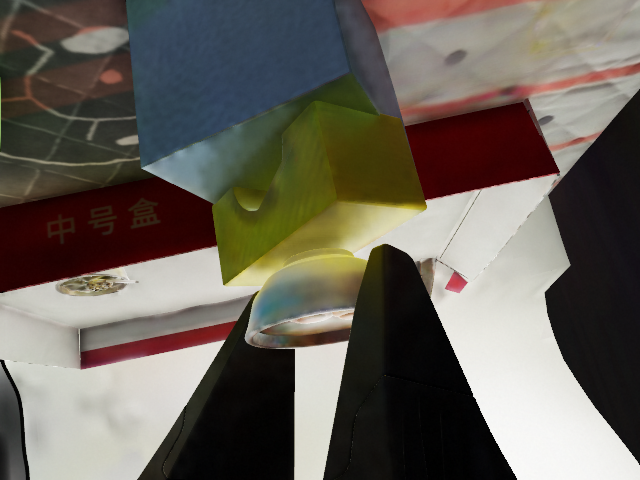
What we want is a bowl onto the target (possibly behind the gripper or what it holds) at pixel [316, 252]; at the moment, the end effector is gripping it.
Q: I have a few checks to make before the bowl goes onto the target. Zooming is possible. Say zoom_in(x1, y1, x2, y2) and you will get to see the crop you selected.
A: zoom_in(110, 60, 450, 400)
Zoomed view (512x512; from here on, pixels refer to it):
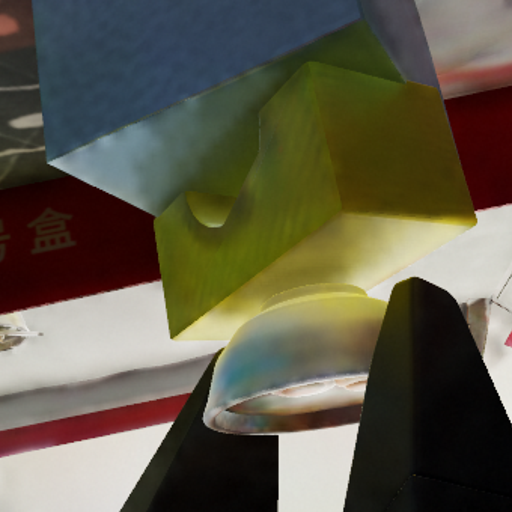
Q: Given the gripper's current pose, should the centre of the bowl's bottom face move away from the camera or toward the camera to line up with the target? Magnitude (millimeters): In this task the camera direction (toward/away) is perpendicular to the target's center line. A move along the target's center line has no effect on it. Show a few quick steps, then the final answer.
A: Leading end at (313, 302), target at (310, 290)
Gap along the axis ≈ 3.1 mm
Pushed straight on, it lands at (310, 286)
Its miss has a component of 3.8 px toward the camera
Scale that way ≈ 1.75 px/mm
Offset = 3.8 / 1.75 = 2.2 mm
Answer: Away, 2.2 mm
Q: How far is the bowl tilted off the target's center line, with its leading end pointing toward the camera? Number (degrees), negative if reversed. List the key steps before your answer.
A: Leading end at (313, 302)
10 mm back along its center line: (321, 356)
If it were straight, that would be at (324, 356)
The difference has a component of 0.5 px toward the camera
At about 1.33 px/mm, that's 0.5 / 1.33 = 0.4 mm
Its back end leans asin(0.4 / 10) = 2° that way, so its leading end points away from the camera
Answer: -2
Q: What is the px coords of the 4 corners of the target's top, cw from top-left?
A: (167, 343), (342, 210), (483, 225), (289, 341)
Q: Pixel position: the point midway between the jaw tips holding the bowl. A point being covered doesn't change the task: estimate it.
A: (329, 316)
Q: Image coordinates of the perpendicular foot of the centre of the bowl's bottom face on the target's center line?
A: (313, 306)
